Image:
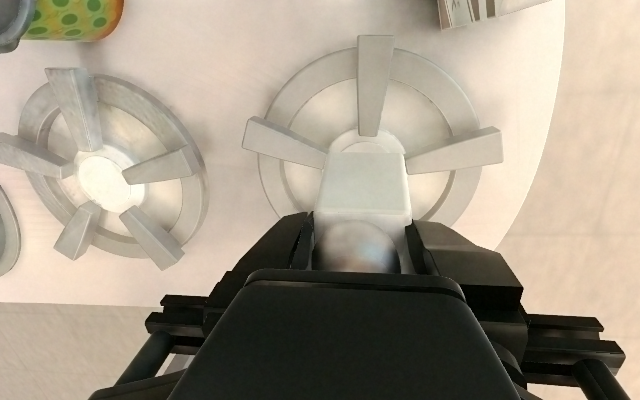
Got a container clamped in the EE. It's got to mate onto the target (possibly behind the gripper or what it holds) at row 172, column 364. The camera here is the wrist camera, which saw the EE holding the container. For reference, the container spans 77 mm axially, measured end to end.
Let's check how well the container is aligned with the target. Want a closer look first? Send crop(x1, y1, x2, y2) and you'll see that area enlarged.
crop(260, 90, 520, 350)
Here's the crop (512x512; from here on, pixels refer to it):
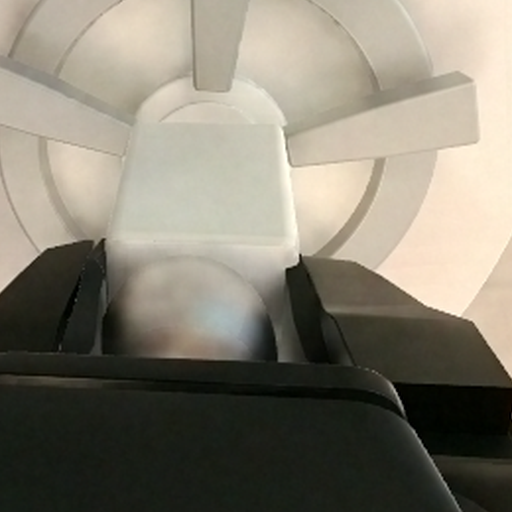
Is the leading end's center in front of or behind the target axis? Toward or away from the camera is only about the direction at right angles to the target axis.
In front
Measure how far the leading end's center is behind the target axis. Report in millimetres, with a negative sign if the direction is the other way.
-4.7
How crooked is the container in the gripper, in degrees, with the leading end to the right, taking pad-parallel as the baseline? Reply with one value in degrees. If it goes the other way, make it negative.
0.1
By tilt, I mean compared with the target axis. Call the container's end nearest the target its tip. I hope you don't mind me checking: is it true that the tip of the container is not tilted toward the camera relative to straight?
Yes
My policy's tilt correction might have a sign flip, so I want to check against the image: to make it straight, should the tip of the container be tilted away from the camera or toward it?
The tip should be tilted toward the camera.
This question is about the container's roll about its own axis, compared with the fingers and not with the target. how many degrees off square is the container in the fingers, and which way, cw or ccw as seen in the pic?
2.0° cw
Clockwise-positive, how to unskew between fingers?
-2.0°
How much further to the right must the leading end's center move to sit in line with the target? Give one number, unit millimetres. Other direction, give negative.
0.3
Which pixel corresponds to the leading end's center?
(203, 192)
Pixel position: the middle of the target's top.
(205, 162)
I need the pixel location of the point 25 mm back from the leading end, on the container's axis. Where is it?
(201, 237)
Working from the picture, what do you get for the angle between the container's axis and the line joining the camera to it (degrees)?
21.3 degrees
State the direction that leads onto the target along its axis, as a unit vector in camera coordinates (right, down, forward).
[0.13, -0.43, 0.89]
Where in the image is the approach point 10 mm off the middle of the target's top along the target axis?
(205, 175)
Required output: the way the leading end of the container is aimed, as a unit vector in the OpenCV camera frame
[0.14, -0.40, 0.91]
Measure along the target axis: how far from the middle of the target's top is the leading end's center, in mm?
33.5 mm
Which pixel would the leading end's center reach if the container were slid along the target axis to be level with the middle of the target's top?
(205, 147)
